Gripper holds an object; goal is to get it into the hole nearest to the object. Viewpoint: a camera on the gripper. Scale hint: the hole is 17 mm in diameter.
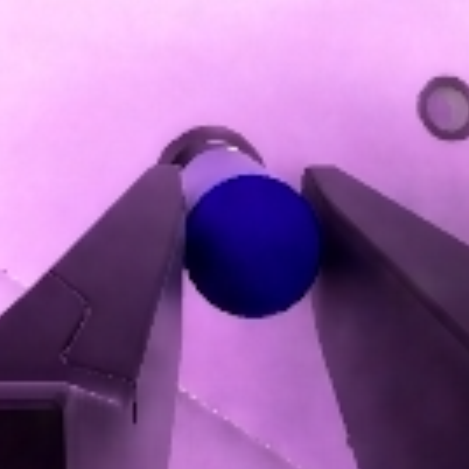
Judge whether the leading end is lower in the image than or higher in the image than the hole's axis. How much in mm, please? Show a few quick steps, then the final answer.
Leading end at [222, 195], hole at [210, 185]
Gap along the axis ≈ 13.1 mm
Pushed straight in, it lands at [213, 194]
Its miss has a component of 8.6 px down in the image
Scale that way ≈ 5.47 px/mm
Offset = 8.6 / 5.47 = 1.6 mm
Answer: Lower, 1.6 mm
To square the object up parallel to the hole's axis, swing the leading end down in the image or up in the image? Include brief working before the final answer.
Leading end at [222, 195]
30 mm back along its center line: [238, 221]
If it were straight, that would be at [250, 198]
The difference has a component of 23.1 px down in the image
At about 7.54 px/mm, that's 23.1 / 7.54 = 3.1 mm
Its rear end leans asin(3.1 / 30) = 6° that way, so its leading end points up in the image
Answer: Down
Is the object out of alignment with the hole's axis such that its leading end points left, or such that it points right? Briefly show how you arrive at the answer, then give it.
Leading end at [222, 195]
30 mm back along its center line: [238, 221]
If it were straight, that would be at [250, 198]
The difference has a component of 12.5 px left
At about 7.27 px/mm, that's 12.5 / 7.27 = 1.7 mm
Its rear end leans asin(1.7 / 30) = 3° that way, so its leading end points right
Answer: Right
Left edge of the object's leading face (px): [176, 195]
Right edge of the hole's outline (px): [256, 185]
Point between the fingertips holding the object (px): [231, 204]
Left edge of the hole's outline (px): [164, 185]
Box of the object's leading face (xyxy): [176, 148, 269, 242]
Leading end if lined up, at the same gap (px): [219, 185]
